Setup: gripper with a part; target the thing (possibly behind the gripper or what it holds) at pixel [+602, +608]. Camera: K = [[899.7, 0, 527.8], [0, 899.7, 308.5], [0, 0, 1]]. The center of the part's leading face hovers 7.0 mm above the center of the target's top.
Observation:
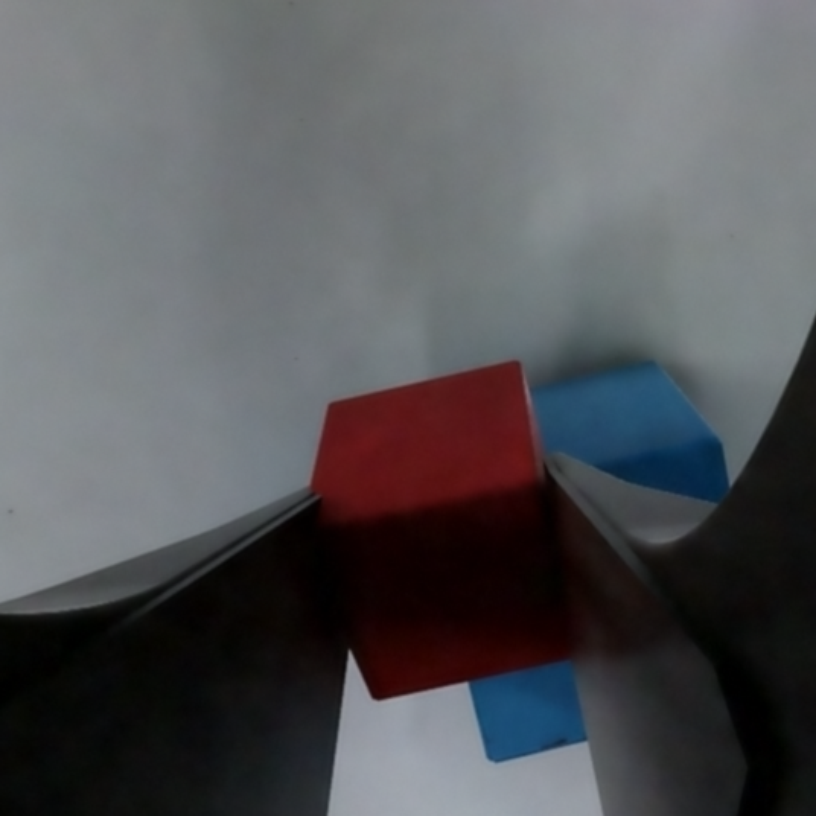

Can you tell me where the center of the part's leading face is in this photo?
(449, 460)
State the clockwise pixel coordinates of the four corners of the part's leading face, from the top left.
(326, 400), (520, 356), (562, 515), (386, 554)
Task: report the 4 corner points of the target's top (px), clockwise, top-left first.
(421, 506), (723, 436), (768, 701), (488, 769)
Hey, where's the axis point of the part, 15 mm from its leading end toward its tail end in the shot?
(448, 527)
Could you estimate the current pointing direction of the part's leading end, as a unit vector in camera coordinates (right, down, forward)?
[-0.07, -0.45, 0.89]
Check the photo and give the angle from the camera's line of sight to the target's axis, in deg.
31.4
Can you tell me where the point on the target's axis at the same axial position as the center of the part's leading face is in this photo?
(609, 631)
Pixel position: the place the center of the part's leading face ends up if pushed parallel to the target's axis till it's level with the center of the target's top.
(449, 444)
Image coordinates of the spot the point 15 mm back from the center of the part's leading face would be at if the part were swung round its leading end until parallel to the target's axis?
(449, 501)
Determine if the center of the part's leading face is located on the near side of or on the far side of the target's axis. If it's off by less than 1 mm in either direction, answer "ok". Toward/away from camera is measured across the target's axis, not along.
Near side
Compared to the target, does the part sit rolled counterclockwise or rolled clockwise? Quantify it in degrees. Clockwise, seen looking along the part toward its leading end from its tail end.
1.9° counterclockwise
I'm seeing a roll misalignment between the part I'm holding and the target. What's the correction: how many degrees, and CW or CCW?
1.9° CW
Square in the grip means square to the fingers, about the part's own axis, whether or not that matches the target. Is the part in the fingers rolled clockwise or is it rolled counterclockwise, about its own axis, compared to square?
Counterclockwise
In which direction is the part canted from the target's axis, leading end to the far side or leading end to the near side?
Near side
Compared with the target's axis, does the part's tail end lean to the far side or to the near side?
Far side
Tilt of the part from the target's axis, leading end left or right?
Right
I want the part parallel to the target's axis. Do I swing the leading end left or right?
Left
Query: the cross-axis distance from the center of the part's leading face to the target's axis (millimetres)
38.5
